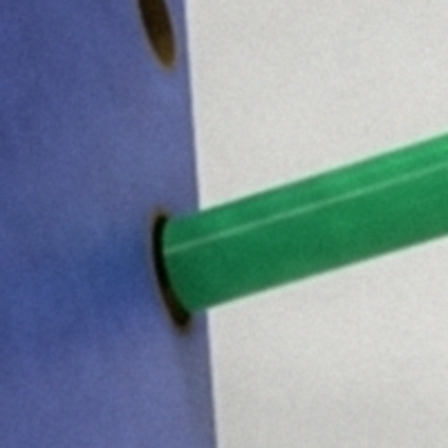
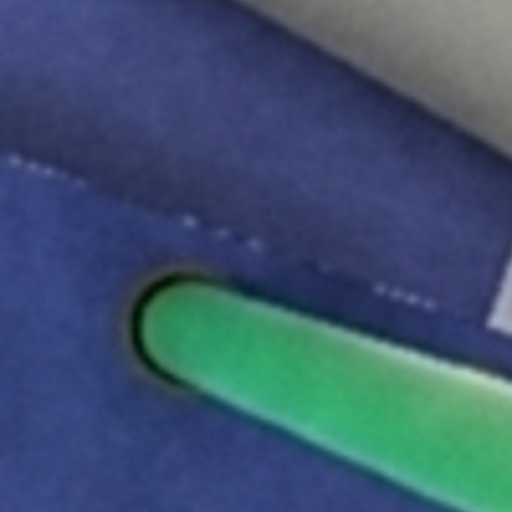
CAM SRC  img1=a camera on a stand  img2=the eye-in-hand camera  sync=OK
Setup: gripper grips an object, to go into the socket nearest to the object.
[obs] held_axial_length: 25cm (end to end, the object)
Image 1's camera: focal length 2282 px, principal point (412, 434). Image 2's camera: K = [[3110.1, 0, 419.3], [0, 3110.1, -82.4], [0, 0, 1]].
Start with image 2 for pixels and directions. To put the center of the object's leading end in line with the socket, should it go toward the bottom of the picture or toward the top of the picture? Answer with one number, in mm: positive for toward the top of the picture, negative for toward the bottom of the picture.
0.0
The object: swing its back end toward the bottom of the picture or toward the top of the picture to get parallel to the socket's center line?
up
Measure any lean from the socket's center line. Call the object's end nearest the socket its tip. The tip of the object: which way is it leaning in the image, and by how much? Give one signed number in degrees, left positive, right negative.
-2°
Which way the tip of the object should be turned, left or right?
It should be turned to the left.
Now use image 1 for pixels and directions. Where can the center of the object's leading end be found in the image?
(183, 266)
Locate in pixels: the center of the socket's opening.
(172, 270)
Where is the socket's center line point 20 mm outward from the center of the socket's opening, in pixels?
(391, 218)
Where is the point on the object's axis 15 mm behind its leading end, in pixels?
(341, 219)
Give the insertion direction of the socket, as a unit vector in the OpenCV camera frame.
[-0.96, 0.21, 0.21]
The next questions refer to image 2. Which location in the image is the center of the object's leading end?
(190, 330)
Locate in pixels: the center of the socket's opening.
(189, 330)
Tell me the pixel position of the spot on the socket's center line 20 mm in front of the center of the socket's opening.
(254, 332)
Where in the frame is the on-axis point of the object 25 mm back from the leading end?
(263, 359)
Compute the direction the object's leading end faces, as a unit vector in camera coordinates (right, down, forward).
[-0.30, 0.04, 0.95]
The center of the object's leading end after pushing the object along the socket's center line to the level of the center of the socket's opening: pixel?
(187, 330)
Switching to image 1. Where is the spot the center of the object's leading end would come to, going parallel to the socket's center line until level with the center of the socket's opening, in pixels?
(171, 269)
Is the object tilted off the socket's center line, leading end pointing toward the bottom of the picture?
yes
